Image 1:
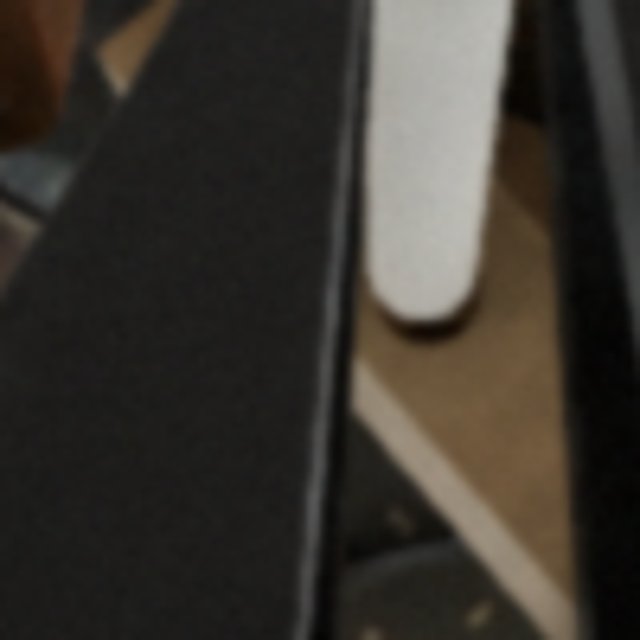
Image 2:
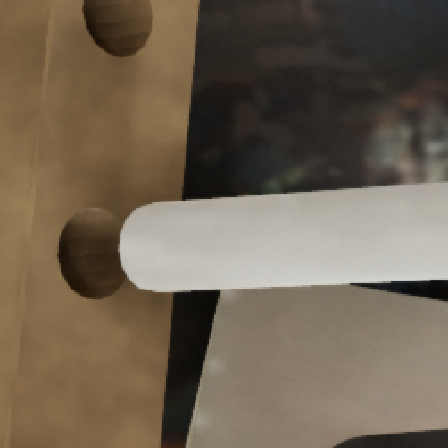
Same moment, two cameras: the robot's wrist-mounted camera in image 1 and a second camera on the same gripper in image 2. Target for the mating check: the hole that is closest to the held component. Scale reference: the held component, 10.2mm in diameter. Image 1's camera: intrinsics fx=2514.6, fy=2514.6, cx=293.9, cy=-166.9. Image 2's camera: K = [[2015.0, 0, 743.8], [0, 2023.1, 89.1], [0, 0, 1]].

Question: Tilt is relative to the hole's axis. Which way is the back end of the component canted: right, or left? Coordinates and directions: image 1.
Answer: It's canted right.
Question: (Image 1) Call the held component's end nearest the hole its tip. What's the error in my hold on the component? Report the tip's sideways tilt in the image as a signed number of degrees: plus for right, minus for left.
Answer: -4°
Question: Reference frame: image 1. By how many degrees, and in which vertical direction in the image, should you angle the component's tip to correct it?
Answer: 2° up
